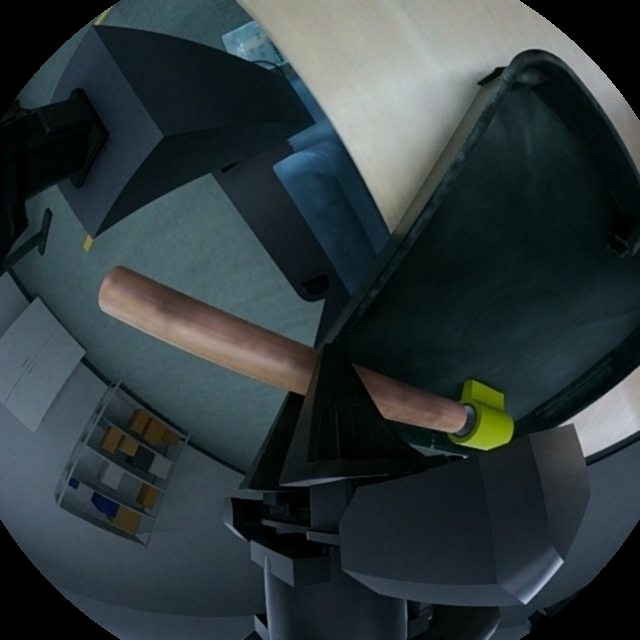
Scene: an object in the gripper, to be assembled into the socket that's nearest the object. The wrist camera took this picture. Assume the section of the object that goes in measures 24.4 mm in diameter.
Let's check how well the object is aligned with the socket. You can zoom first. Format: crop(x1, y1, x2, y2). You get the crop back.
crop(350, 330, 530, 510)
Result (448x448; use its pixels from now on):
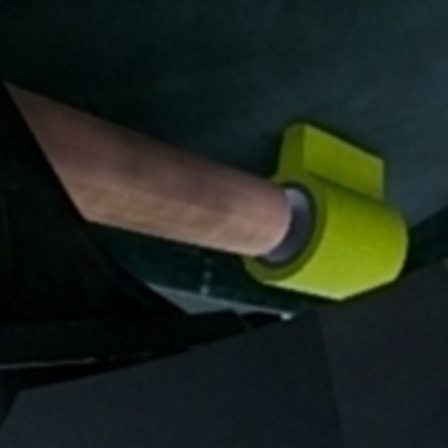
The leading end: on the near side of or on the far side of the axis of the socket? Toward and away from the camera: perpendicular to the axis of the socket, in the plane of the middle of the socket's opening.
Near side
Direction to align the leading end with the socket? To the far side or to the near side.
Far side
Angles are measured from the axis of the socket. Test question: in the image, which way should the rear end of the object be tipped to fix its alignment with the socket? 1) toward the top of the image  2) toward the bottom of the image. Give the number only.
1
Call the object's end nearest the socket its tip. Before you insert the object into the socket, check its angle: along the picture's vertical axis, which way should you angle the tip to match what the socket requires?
Down
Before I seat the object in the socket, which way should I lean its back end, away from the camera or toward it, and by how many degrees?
Away from the camera, by 8 degrees.
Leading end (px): (262, 218)
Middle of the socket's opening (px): (281, 225)
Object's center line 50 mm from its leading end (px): (158, 189)
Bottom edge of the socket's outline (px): (268, 260)
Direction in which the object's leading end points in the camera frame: [0.87, 0.38, 0.31]
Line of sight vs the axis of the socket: 43°
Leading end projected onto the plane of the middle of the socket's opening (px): (298, 230)
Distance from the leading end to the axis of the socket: 8.3 mm
